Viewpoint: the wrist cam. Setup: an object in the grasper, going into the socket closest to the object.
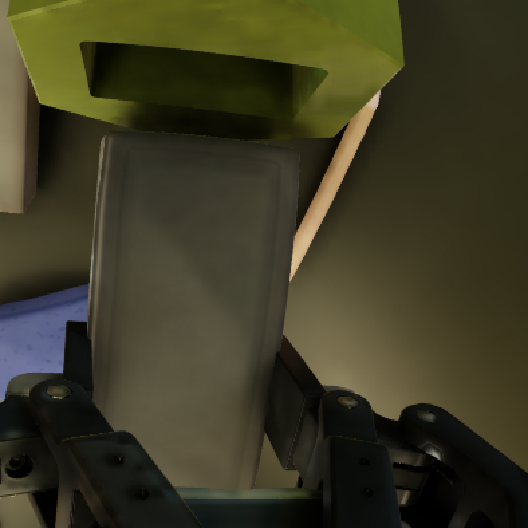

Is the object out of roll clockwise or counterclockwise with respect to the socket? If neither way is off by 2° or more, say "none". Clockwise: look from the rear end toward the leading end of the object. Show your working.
Across its leading end, its midline runs from (103, 130) to (282, 150)
Matched to the socket, that would run from (103, 131) to (285, 149)
So it's rolled about 6° clockwise
So: clockwise

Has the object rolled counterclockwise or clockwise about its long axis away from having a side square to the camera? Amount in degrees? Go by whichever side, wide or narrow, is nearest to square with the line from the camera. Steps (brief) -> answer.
Across its leading end, its midline runs from (103, 130) to (282, 150)
Square to the camera, that would run from (104, 132) to (287, 149)
So it's rolled about 11° clockwise
So: clockwise, 11°

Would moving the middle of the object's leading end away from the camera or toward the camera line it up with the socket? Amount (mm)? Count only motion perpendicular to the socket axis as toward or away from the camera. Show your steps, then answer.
Leading end at (195, 139), socket at (199, 82)
Gap along the axis ≈ 5.4 mm
Pushed straight in, it lands at (197, 120)
Its miss has a component of 38.0 px away from the camera
Scale that way ≈ 1.51 px/mm
Offset = 38.0 / 1.51 = 25.2 mm
So: toward, 25.2 mm

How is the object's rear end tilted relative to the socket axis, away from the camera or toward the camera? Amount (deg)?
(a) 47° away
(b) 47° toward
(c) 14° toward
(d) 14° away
d

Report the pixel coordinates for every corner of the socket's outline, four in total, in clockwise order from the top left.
(78, 40), (330, 70), (292, 121), (88, 97)

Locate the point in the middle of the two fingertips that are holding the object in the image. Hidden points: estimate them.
(172, 356)

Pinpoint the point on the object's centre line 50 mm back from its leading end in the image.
(179, 322)
